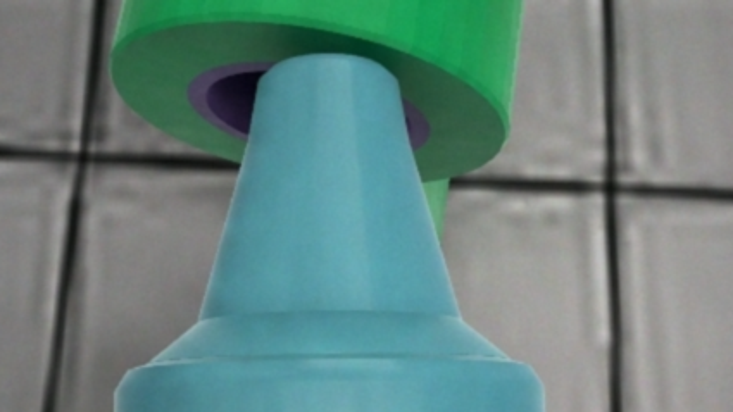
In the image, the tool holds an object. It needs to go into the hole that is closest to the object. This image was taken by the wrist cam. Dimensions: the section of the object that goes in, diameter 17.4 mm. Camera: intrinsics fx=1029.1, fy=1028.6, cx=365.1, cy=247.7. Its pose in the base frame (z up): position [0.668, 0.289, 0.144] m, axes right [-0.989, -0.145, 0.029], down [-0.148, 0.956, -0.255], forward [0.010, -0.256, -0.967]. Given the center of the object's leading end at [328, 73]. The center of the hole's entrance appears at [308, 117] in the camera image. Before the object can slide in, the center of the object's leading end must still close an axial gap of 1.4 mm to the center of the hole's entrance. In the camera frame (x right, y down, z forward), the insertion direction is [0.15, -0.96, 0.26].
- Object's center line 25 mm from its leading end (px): [330, 376]
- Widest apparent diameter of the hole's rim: 209 px
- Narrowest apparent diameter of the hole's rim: 77 px
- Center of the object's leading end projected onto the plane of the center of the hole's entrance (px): [330, 58]
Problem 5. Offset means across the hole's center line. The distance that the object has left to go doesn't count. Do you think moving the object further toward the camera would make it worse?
Yes
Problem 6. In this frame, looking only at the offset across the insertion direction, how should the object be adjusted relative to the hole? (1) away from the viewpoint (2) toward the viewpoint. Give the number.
1
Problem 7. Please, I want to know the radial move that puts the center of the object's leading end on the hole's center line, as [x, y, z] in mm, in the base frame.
[2.2, 0.0, -13.8]
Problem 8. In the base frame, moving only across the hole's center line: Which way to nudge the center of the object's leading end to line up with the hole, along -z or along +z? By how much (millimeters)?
-z, 13.8 mm
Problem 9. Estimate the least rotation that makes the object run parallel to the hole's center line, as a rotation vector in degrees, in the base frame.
[5, 0, -9]
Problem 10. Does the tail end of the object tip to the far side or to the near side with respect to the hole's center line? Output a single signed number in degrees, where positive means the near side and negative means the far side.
-5
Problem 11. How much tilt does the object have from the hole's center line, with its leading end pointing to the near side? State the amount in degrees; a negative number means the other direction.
5
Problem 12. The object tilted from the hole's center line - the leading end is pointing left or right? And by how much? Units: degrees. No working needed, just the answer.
Left, 10°
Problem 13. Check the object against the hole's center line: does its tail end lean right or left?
Right
